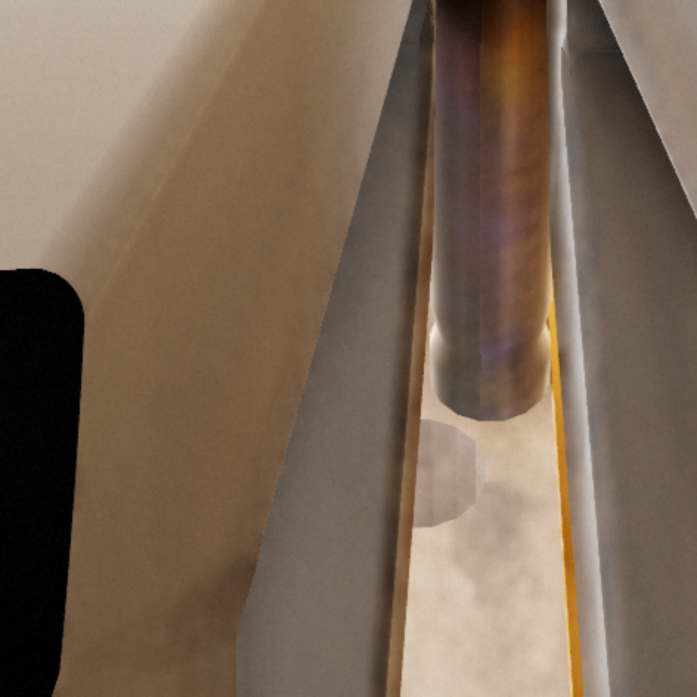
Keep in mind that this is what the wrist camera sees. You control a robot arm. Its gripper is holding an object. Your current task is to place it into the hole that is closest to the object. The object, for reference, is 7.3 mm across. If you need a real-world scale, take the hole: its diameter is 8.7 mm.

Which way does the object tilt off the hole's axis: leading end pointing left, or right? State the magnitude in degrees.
0.1° left

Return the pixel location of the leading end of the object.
(490, 381)

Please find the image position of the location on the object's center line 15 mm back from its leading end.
(490, 214)

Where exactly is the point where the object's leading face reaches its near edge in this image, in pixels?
(492, 429)

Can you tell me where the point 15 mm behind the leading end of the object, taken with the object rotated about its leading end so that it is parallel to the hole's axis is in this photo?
(489, 203)

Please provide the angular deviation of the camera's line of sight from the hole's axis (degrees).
38.8

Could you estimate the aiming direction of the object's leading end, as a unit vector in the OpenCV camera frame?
[-0.10, 0.62, 0.78]

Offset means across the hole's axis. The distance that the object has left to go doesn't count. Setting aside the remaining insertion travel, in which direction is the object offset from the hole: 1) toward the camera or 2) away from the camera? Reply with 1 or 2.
2

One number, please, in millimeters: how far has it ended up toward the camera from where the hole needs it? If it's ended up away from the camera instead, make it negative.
-2.8 mm

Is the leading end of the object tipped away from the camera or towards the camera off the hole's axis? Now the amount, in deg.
3.2° away

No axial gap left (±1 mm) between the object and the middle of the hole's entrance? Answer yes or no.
no

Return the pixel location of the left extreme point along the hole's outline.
(344, 474)

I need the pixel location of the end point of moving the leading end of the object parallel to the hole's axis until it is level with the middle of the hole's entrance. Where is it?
(490, 436)
